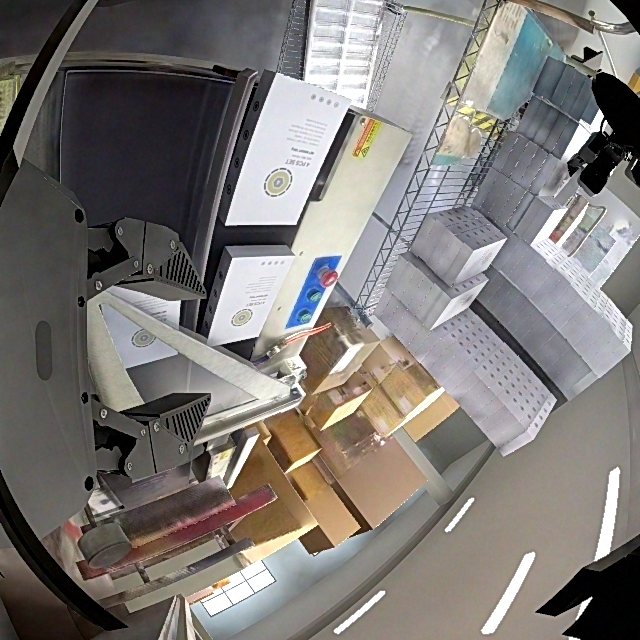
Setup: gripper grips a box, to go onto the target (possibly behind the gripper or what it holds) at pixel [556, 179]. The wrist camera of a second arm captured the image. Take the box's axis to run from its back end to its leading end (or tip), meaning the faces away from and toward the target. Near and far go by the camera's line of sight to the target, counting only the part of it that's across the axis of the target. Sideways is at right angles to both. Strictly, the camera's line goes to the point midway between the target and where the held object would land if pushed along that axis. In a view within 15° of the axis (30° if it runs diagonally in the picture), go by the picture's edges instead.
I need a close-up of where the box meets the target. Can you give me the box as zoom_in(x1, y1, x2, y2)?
zoom_in(510, 120, 610, 220)
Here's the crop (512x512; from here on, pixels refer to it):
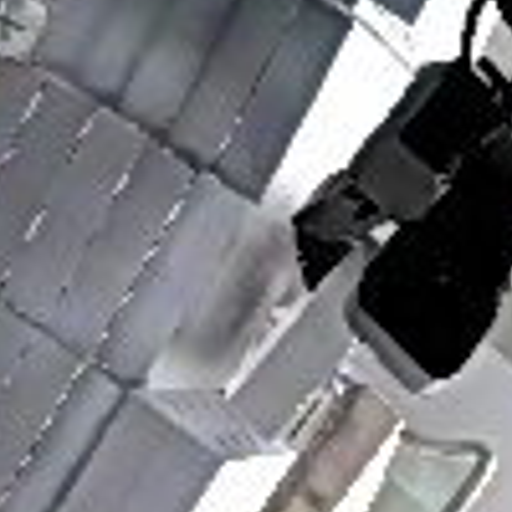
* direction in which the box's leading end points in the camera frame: [-0.66, -0.71, 0.23]
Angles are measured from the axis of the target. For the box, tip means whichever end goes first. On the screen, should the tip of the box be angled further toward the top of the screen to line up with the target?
No
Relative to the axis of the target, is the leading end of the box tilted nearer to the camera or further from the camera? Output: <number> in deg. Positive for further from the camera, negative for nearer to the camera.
-12
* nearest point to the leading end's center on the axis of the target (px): (277, 338)
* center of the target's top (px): (236, 306)
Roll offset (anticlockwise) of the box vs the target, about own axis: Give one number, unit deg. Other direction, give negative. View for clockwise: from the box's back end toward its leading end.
-7
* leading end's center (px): (290, 316)
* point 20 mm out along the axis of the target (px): (266, 329)
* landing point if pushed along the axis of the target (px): (248, 284)
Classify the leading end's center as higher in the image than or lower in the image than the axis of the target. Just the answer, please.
higher
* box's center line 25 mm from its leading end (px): (325, 350)
